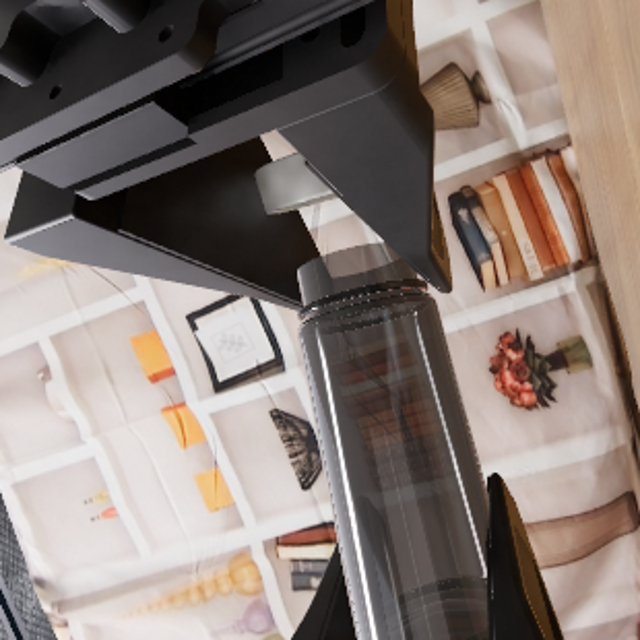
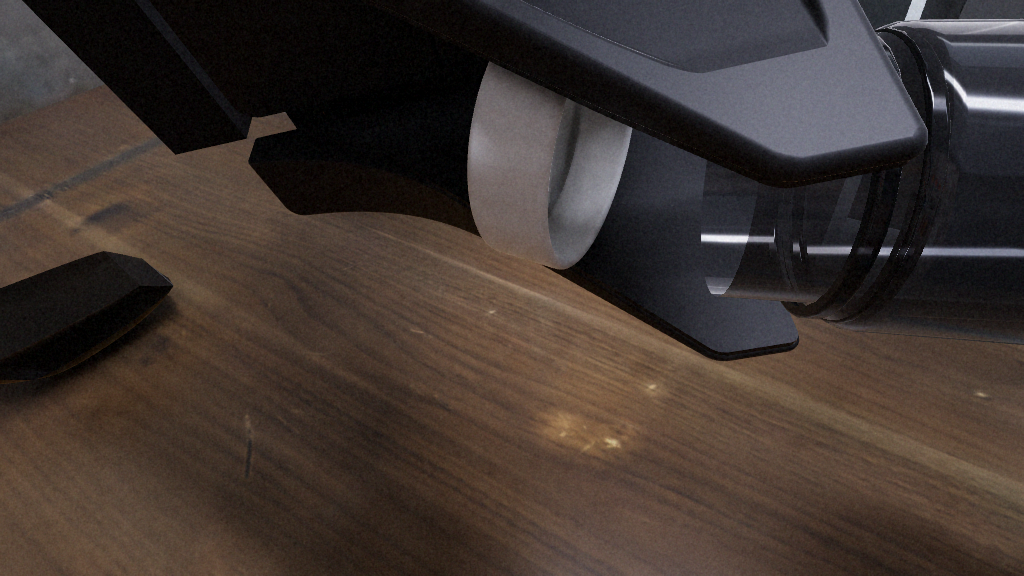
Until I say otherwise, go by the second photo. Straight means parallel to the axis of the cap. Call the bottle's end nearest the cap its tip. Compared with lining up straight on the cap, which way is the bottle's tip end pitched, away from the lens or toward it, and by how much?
Toward the lens, 16°
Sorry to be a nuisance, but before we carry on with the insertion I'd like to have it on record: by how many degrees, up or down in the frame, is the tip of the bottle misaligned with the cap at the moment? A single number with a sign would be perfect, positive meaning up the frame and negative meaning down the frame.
-9°
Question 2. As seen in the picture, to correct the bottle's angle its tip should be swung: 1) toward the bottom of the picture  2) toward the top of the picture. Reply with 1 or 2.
2
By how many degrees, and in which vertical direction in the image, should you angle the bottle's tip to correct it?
9° up
